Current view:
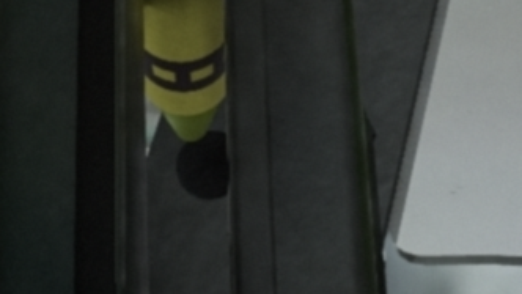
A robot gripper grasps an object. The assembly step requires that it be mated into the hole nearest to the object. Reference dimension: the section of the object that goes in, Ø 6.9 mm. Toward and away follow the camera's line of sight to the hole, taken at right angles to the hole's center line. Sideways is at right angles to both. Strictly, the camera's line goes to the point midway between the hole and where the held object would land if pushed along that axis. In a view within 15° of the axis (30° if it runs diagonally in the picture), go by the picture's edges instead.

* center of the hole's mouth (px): [210, 164]
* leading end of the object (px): [191, 127]
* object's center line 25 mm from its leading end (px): [182, 13]
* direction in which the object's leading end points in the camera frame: [-0.06, 0.53, 0.85]
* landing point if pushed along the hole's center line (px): [218, 194]
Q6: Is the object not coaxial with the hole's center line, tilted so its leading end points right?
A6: no
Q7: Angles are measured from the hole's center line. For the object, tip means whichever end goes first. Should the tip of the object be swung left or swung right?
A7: It should be swung right.
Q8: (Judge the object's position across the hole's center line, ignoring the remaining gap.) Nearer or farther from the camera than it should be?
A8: nearer
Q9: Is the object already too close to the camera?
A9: Yes
